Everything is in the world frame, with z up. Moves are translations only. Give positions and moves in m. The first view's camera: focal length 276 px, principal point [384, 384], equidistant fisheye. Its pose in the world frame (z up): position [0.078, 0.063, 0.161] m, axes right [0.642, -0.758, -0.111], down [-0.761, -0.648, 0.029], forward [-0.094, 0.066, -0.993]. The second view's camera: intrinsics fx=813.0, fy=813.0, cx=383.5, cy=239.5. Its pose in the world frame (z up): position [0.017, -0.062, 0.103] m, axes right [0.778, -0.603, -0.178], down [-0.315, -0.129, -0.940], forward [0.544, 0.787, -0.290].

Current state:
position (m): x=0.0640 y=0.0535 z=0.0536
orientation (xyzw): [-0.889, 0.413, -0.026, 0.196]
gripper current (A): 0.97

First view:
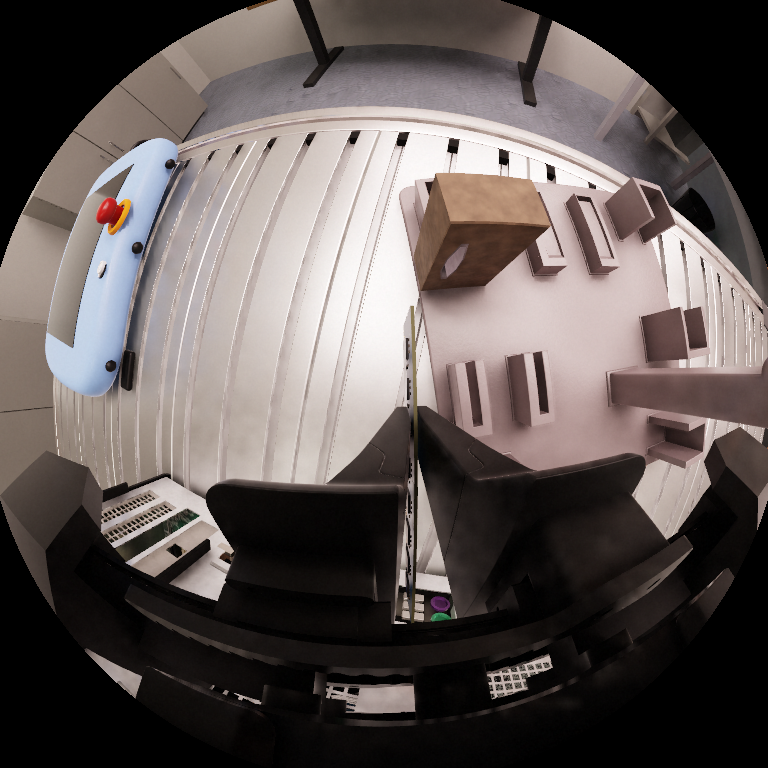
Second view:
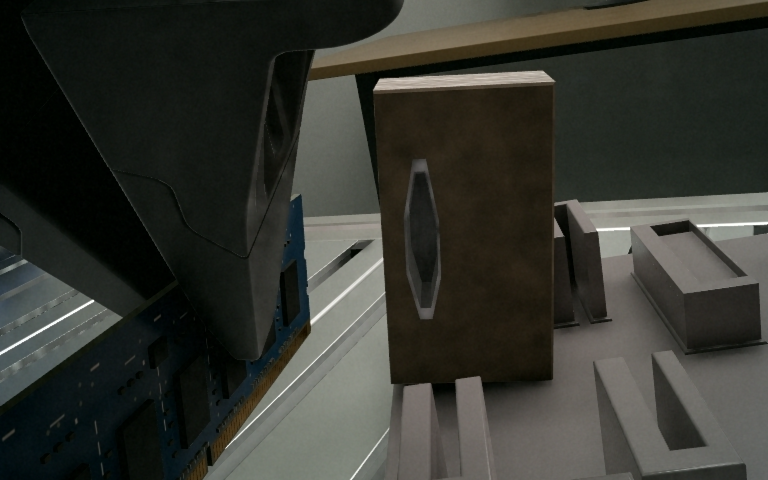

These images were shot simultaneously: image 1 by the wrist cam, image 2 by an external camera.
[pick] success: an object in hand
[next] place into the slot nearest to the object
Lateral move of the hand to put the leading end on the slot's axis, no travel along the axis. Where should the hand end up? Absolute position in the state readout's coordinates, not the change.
x=0.0817 y=0.0379 z=0.0474

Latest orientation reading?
[-0.889, 0.413, -0.026, 0.196]
